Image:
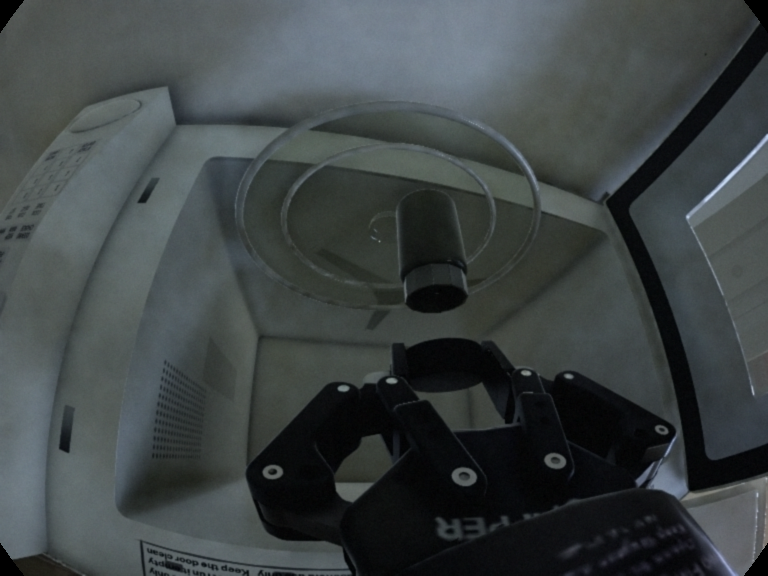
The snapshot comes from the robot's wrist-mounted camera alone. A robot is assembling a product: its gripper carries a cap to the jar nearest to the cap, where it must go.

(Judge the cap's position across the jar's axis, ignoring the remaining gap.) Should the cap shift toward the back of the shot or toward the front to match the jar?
Toward the back
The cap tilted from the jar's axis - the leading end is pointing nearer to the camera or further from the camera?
further
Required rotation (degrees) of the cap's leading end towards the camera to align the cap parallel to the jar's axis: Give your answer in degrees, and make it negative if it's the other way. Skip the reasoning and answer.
3
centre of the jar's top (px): [436, 300]
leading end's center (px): [442, 352]
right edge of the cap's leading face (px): [482, 348]
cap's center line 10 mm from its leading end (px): [444, 370]
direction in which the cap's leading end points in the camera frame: [0.00, -0.84, 0.54]
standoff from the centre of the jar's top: 3.3 cm
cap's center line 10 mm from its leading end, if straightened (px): [444, 370]
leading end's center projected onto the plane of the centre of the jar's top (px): [437, 297]
